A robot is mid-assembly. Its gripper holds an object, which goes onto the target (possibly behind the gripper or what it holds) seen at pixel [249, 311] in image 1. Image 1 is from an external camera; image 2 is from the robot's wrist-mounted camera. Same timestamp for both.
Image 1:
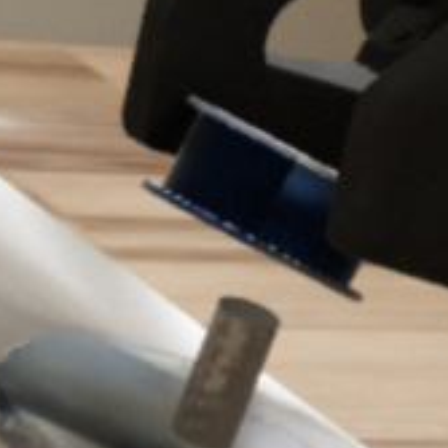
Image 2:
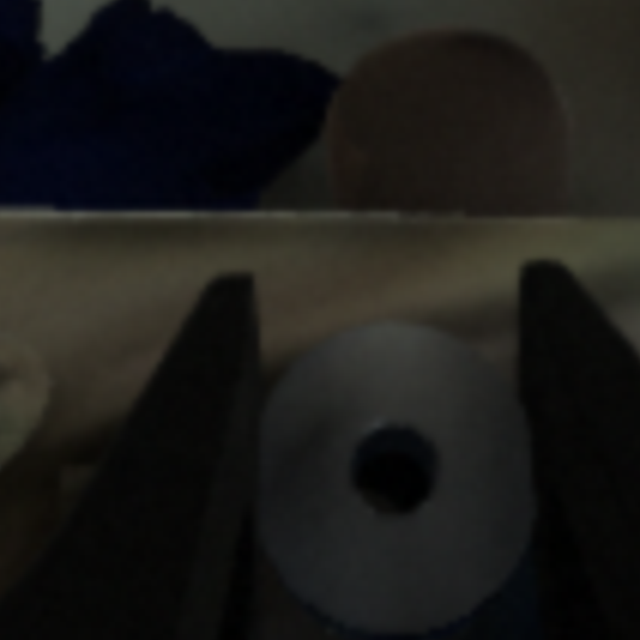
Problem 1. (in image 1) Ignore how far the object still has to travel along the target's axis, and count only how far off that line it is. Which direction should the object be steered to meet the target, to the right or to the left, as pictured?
It should be steered to the right.
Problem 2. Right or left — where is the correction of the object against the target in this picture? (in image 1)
Right
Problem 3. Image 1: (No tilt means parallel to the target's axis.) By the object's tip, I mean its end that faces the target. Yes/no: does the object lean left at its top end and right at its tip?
no
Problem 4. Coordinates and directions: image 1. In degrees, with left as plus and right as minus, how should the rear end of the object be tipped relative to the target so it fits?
+7°
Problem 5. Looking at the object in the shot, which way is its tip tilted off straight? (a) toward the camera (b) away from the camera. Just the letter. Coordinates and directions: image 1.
a
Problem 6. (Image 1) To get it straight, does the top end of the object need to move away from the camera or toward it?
Toward
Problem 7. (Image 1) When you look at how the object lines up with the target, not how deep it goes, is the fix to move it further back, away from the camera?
No
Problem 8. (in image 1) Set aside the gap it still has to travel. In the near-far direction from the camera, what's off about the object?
It's too far from the camera.
